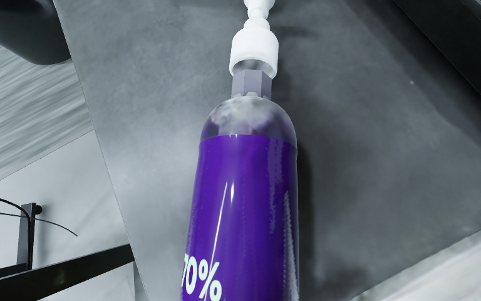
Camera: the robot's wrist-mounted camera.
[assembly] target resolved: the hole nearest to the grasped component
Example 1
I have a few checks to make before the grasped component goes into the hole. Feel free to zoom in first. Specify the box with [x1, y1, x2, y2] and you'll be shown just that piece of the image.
[160, 20, 350, 210]
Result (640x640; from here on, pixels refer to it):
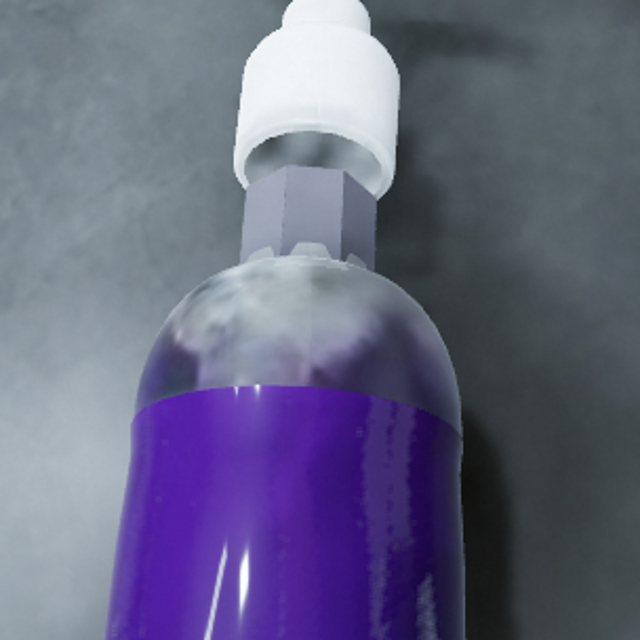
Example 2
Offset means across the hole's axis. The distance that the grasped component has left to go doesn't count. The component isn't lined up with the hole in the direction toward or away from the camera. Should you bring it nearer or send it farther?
Farther
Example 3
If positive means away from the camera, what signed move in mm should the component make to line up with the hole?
+2.8 mm
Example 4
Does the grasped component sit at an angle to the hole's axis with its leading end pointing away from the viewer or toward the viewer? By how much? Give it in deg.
Away, 4°
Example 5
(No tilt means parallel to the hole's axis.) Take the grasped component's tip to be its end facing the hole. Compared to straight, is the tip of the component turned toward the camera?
No
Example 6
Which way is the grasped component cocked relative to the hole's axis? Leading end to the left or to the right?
Left
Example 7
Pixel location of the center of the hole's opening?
(313, 175)
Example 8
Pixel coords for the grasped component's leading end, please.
(309, 207)
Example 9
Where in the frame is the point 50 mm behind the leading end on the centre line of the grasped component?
(292, 511)
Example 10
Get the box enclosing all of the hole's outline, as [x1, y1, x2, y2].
[244, 130, 381, 211]
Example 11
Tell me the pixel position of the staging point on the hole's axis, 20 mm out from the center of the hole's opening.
(303, 285)
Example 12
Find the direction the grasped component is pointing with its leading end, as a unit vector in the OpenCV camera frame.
[0.06, -0.95, 0.30]
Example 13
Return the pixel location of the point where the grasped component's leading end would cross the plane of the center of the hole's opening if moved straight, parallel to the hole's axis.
(312, 165)
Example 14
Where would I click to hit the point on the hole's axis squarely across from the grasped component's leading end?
(309, 217)
